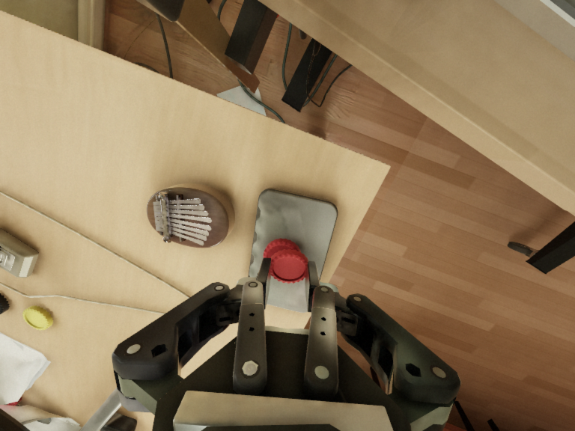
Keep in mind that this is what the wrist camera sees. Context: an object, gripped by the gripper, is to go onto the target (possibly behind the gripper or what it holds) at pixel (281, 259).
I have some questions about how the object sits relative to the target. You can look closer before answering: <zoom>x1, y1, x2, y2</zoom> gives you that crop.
<zoom>260, 210, 360, 310</zoom>
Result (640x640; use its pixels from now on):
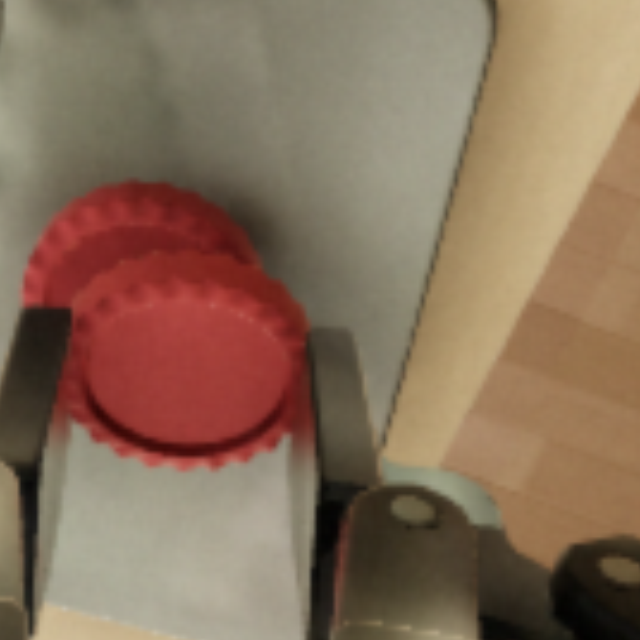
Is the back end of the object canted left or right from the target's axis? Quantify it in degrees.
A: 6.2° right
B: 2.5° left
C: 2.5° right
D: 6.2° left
A
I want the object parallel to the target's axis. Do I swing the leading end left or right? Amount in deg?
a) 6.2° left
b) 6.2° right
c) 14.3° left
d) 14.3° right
b
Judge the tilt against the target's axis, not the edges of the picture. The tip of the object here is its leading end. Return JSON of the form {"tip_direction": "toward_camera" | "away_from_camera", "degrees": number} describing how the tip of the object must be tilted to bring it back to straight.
{"tip_direction": "away_from_camera", "degrees": 11.4}
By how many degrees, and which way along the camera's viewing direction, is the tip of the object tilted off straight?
11.4° toward the camera
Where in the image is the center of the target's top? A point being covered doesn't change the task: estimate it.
(141, 313)
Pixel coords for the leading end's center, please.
(187, 345)
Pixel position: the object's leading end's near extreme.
(213, 249)
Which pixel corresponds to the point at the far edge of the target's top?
(118, 416)
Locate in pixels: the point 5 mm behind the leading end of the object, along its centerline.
(186, 374)
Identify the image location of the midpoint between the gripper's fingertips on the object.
(184, 384)
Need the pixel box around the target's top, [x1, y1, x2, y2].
[20, 201, 263, 418]
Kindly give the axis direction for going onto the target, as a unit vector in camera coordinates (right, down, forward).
[0.11, -0.33, 0.94]
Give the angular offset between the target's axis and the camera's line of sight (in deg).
31.5
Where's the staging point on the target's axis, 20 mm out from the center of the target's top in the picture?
(118, 402)
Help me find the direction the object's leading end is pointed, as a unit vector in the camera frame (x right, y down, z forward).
[0.04, -0.53, 0.85]
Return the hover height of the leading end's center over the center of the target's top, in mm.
5.5
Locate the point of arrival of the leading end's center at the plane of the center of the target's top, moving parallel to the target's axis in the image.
(191, 322)
